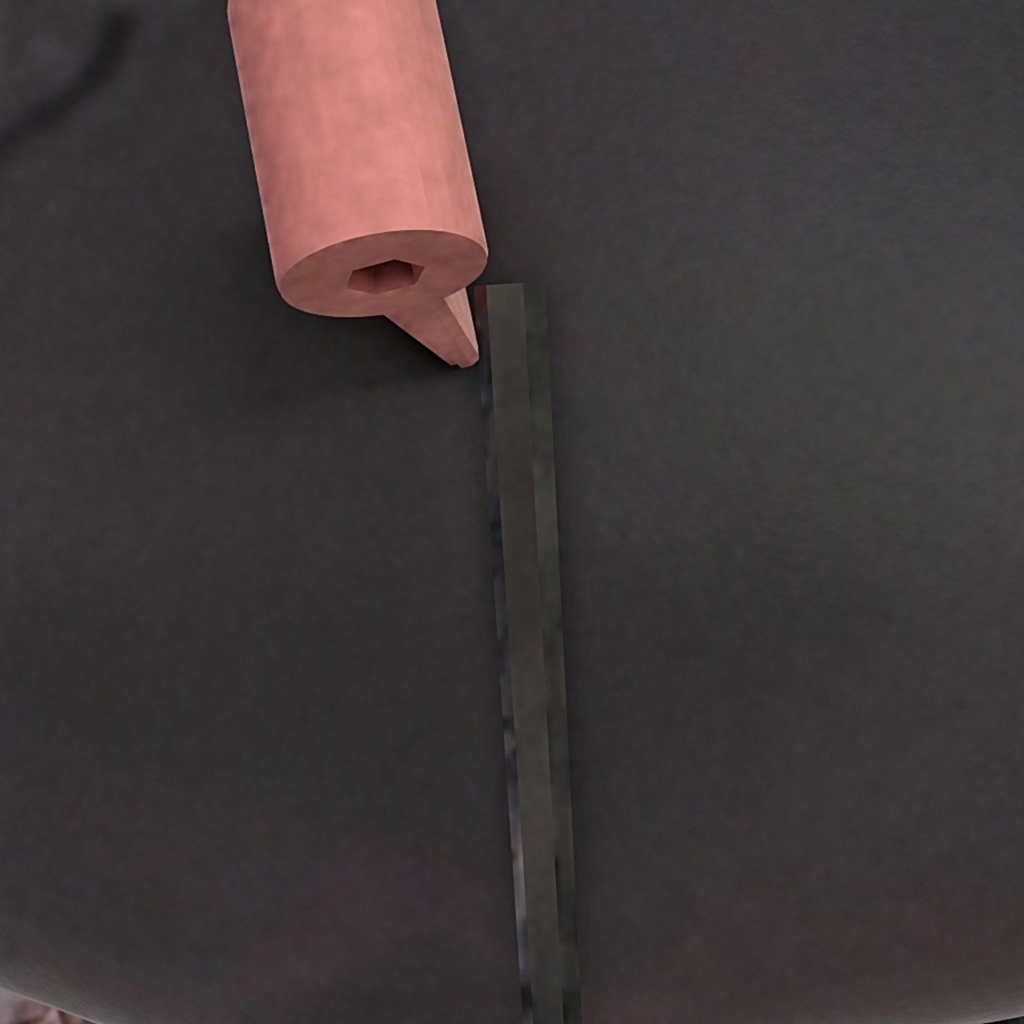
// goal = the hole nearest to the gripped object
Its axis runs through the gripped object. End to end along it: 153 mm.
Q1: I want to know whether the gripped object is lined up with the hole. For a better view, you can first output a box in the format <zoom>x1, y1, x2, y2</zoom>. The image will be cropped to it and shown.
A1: <zoom>180, 100, 700, 620</zoom>
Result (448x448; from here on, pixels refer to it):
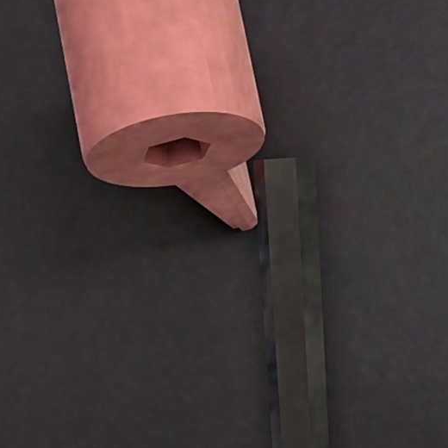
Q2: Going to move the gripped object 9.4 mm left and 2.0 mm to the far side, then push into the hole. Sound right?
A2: No. Swing the gripped object's back end 8 deg right and 20 deg to the near side, pivoting on its leading end. Then make that move, and push it straight in.
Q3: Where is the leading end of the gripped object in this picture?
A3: [283, 158]
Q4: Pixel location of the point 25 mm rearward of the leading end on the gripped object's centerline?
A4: [298, 425]
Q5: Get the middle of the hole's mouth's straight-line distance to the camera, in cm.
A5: 7.6 cm
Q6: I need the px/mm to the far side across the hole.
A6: 4.3
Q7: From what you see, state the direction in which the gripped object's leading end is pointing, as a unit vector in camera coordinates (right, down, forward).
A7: [-0.06, -0.97, -0.23]
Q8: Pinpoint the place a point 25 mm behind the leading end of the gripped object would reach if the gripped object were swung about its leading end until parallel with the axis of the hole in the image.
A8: [342, 434]
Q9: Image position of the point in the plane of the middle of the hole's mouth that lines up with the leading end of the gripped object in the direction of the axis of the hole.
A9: [276, 124]
